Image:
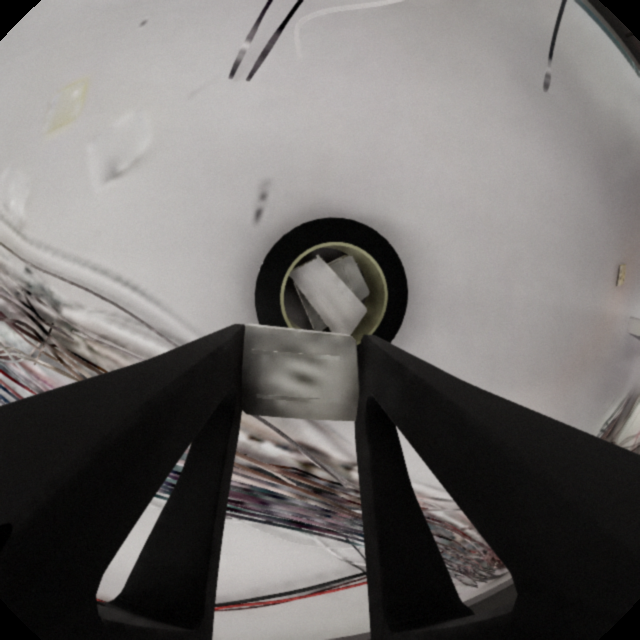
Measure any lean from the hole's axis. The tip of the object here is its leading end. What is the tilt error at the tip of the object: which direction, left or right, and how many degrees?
Right, 5.1°

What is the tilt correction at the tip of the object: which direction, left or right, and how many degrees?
Left, 5.1°

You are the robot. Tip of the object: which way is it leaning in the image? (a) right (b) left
a

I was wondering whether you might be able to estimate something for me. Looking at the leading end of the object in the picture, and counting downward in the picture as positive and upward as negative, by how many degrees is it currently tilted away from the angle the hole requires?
+10.6°

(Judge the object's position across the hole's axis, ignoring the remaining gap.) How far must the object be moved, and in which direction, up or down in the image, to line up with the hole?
13.2 mm up

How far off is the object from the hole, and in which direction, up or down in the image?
13.2 mm down

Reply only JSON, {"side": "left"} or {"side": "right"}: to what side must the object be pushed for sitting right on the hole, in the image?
{"side": "right"}

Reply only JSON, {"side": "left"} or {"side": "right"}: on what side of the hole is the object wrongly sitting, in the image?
{"side": "left"}
